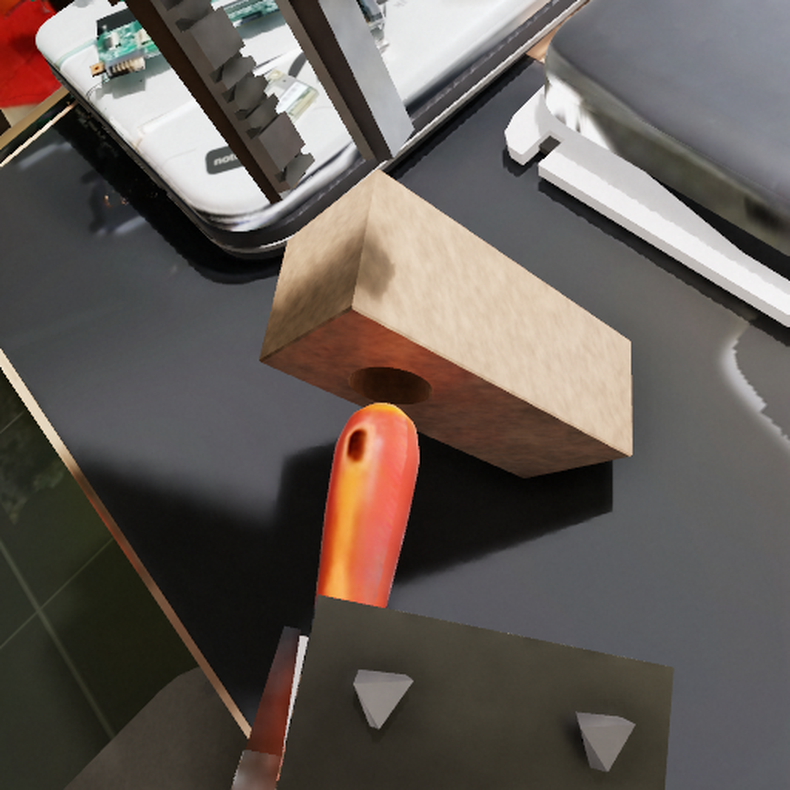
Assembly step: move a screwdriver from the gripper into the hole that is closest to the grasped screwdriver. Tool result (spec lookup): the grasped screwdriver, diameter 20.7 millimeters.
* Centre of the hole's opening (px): (390, 386)
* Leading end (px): (385, 409)
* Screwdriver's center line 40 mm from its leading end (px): (357, 568)
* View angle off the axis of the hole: 65 deg
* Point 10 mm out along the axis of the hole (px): (385, 421)
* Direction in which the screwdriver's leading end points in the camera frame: [0.16, -0.90, 0.41]
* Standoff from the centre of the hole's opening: 8 mm
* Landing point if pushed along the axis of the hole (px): (389, 379)

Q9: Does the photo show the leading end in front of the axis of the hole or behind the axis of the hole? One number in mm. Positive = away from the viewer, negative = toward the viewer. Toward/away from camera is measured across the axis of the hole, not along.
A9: -4

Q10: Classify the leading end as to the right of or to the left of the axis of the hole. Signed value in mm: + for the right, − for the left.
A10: 0

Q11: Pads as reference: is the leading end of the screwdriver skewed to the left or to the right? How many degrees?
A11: Left, 1 deg

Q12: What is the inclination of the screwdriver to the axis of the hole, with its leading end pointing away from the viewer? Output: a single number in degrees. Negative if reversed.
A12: 0

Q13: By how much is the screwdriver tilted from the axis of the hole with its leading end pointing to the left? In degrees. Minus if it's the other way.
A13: -1
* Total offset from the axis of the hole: 4 mm
